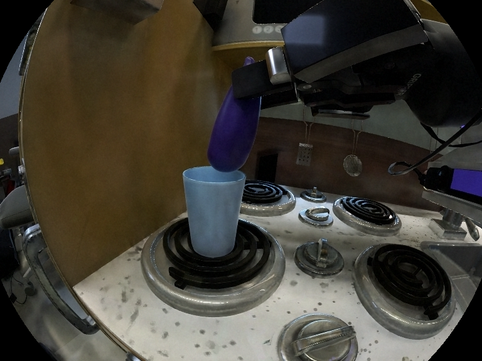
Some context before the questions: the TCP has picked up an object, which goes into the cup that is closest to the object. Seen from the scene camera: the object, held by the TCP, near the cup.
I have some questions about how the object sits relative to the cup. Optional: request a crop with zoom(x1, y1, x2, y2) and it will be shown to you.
zoom(160, 80, 280, 200)
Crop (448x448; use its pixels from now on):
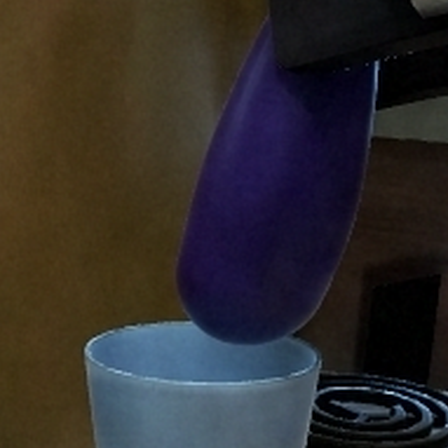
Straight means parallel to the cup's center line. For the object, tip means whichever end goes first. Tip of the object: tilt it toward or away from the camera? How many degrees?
Toward, 4°
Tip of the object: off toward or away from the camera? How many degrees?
Away, 4°
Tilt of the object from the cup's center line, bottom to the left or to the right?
Left
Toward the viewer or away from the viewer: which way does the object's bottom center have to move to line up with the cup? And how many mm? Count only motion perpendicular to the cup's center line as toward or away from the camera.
Away, 2 mm
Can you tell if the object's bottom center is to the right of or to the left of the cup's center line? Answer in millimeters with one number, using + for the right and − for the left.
+5
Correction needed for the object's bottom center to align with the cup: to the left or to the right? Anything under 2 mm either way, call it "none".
Left
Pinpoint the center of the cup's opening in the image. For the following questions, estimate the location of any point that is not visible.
(203, 348)
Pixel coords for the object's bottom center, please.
(231, 341)
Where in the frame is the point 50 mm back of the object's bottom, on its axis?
(299, 96)
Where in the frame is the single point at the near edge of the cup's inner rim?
(199, 382)
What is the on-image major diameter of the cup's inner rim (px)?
227 px
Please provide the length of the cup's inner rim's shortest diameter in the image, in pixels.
58 px
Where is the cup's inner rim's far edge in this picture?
(206, 323)
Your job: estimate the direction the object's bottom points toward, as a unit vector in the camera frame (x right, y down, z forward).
[-0.28, 0.91, 0.31]
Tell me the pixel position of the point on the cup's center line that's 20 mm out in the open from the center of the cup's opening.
(208, 250)
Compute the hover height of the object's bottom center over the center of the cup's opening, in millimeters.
2 mm
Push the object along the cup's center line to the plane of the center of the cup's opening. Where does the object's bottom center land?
(230, 351)
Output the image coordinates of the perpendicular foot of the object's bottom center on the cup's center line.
(204, 338)
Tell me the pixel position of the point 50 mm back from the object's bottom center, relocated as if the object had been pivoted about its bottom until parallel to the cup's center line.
(247, 88)
